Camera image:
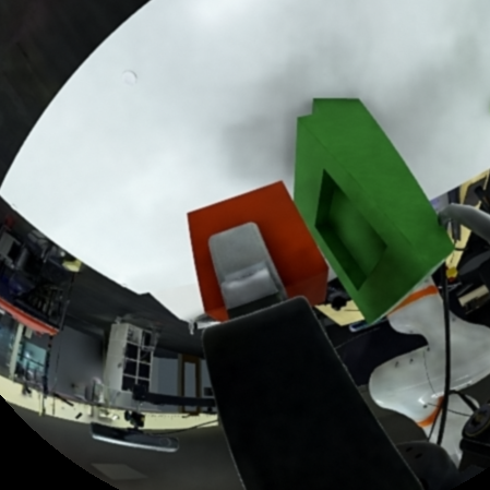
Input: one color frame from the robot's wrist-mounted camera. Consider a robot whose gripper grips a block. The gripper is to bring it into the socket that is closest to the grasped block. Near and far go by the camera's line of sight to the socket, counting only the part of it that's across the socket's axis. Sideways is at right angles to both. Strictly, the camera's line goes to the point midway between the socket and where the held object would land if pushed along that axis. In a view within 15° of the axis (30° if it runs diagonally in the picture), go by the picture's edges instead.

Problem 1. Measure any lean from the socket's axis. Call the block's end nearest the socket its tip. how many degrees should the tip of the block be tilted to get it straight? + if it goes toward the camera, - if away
-8.0°
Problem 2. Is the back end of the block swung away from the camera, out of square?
Yes
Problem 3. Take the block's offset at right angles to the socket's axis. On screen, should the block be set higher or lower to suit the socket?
lower
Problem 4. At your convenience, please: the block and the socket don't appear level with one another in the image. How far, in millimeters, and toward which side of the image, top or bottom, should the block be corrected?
Toward the bottom, 2.4 mm
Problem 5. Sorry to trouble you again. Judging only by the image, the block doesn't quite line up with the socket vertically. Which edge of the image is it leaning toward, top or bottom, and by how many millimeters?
Top, 2.4 mm
